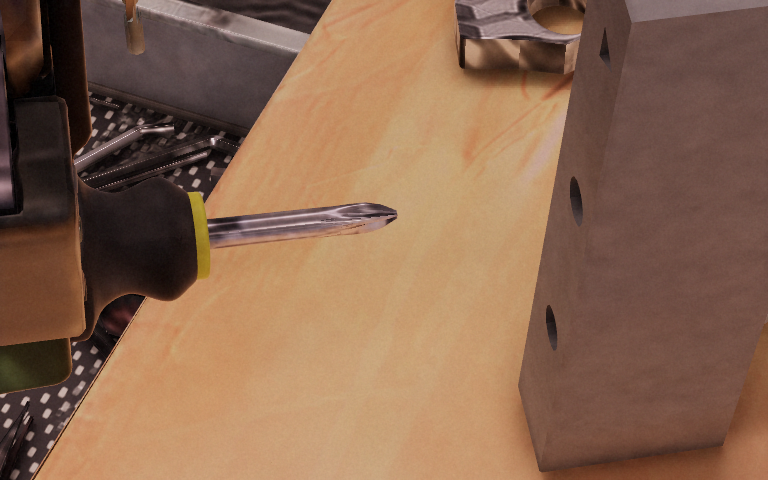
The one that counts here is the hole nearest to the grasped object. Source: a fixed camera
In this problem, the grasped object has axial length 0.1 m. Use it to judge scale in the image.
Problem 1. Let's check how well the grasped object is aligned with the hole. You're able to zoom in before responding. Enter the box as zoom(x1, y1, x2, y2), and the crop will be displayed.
zoom(210, 0, 660, 450)
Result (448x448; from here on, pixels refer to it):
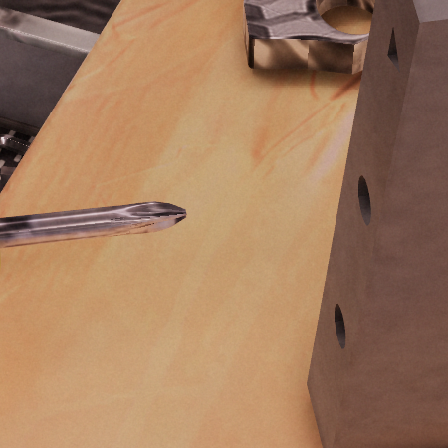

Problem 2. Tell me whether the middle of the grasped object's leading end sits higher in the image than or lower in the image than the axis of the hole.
higher

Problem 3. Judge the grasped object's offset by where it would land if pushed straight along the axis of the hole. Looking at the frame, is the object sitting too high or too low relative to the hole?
Too high

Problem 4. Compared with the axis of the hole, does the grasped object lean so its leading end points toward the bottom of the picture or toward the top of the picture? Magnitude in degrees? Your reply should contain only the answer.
1.4° down

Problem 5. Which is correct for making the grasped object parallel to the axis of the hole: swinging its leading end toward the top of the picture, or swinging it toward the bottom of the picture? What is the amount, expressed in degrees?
1.4° up

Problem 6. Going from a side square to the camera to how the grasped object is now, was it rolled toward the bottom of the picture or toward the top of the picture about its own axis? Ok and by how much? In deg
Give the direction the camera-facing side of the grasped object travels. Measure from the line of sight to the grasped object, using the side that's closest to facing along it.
34.8° up

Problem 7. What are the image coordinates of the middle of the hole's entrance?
(364, 200)

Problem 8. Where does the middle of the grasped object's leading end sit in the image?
(186, 213)

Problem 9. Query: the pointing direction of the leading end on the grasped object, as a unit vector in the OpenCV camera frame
[0.98, -0.11, 0.16]

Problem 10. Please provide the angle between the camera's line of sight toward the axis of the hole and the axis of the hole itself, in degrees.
77.3

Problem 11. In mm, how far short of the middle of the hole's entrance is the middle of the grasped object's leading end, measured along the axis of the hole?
35.6 mm

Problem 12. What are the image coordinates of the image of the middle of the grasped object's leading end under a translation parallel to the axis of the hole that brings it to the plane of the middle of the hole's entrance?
(365, 189)

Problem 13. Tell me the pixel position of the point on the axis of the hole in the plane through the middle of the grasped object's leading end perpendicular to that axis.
(186, 223)

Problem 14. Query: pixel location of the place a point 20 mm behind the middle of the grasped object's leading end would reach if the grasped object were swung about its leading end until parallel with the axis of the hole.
(83, 226)
